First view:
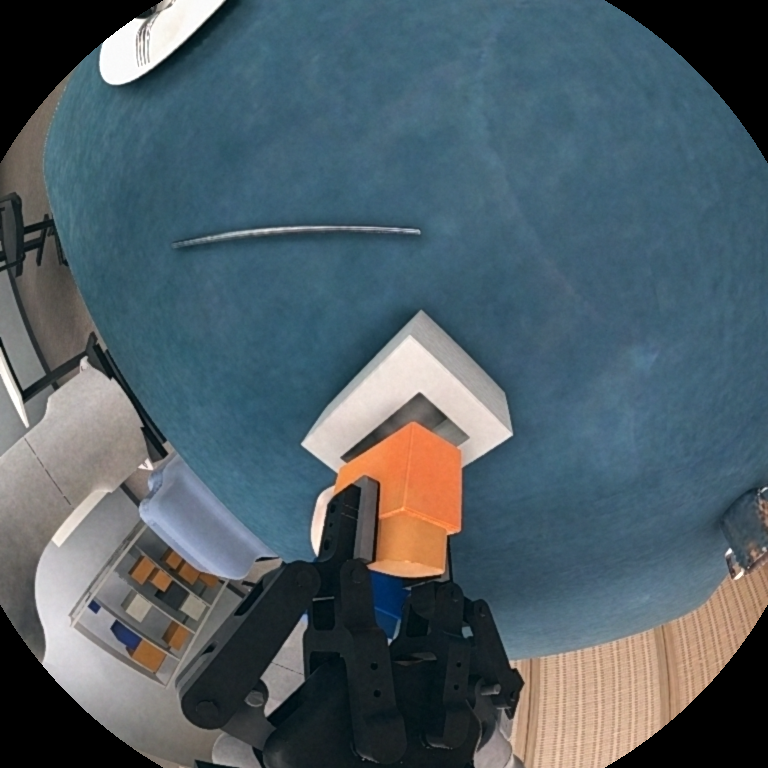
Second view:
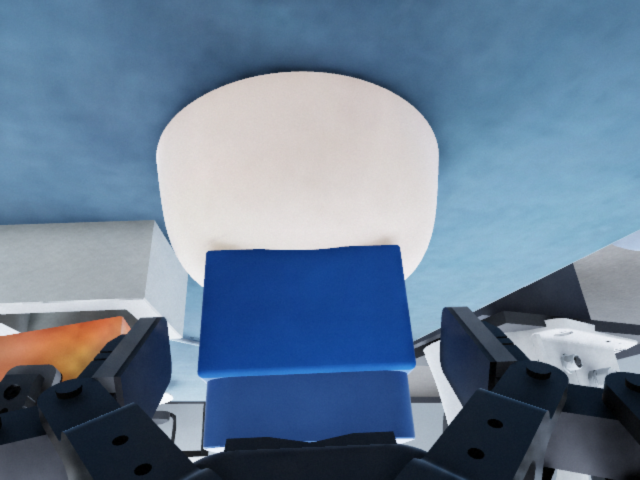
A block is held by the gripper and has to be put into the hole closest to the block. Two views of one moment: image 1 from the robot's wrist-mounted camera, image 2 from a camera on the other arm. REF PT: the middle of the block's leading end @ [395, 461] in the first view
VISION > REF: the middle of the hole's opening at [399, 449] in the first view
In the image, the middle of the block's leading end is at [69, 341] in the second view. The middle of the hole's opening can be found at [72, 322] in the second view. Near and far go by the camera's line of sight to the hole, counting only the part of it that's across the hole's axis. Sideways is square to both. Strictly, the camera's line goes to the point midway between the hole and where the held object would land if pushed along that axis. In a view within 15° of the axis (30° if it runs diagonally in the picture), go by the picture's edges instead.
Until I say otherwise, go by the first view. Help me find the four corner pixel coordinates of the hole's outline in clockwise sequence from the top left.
[339, 457], [419, 391], [470, 437], [384, 491]
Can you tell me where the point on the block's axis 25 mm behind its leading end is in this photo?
[388, 506]
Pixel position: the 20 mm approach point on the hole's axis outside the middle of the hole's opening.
[391, 476]
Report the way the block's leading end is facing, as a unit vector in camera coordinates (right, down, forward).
[0.14, -0.69, 0.71]
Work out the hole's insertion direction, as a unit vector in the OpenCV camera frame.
[0.23, -0.48, 0.85]
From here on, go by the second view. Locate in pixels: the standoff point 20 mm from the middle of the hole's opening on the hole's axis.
[64, 362]
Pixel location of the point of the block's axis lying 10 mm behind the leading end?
[66, 360]
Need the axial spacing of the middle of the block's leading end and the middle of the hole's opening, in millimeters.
9.7
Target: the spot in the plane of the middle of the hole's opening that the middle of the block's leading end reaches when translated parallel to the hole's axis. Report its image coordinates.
[73, 323]
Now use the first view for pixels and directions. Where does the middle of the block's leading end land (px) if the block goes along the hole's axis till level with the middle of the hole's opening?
[398, 449]
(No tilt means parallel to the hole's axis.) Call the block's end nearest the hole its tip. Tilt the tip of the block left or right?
Right
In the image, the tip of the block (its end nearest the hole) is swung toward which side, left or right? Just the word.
left
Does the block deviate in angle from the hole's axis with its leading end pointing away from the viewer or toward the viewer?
toward
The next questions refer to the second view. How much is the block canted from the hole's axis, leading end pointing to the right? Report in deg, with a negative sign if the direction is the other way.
-1
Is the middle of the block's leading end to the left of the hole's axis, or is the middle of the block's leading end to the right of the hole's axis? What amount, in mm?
0.4 mm right
